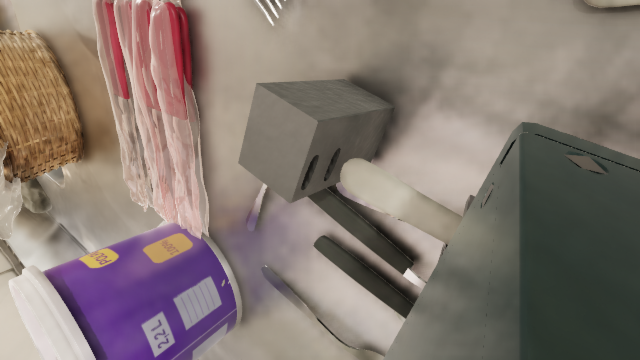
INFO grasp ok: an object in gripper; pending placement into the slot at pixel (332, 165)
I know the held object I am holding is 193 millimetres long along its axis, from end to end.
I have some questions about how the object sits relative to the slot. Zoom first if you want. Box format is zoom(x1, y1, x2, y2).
zoom(290, 60, 530, 300)
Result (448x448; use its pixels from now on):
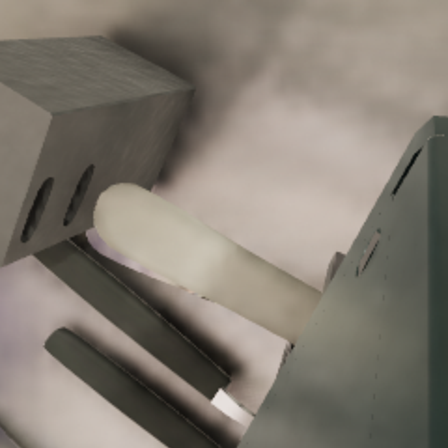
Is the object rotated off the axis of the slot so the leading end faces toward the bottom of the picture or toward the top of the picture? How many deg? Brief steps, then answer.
Leading end at x=97, y=202
50 mm back along its center line: x=269, y=297
If it were straight, that would be at x=260, y=311
The difference has a component of 16.2 px toward the top of the picture
At about 4.24 px/mm, that's 16.2 / 4.24 = 3.8 mm
Its rear end leans asin(3.8 / 50) = 4° that way, so its leading end points toward the bottom of the picture
So: Down, 4°
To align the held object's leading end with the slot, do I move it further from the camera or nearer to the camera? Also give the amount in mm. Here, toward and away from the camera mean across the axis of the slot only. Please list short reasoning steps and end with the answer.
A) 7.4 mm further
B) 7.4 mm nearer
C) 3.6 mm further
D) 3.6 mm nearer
Leading end at x=97, y=202, slot at x=78, y=196
Gap along the axis ≈ 8.9 mm
Pushed straight in, it lands at x=72, y=185
Its miss has a component of 11.3 px nearer to the camera
Scale that way ≈ 1.52 px/mm
Offset = 11.3 / 1.52 = 7.4 mm
So: A
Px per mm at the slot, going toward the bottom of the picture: 3.6
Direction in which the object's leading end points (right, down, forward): [-0.79, -0.47, 0.40]
